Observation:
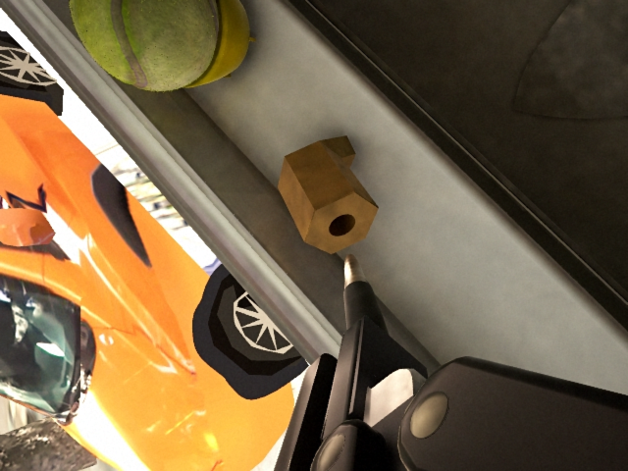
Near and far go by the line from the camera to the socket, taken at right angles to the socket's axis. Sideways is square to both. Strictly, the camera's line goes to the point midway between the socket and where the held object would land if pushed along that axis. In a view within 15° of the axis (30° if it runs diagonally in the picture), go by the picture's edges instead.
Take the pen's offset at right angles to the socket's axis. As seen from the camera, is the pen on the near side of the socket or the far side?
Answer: near
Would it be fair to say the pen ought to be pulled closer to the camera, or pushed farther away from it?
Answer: pushed
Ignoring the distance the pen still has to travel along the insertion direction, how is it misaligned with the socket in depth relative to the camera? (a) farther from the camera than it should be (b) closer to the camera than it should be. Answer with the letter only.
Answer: b
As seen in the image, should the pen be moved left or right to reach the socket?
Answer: Right
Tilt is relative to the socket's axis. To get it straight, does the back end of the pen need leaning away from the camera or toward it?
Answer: Away from the camera
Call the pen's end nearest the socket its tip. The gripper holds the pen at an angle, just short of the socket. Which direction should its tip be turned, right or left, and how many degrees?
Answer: Left, 9 degrees
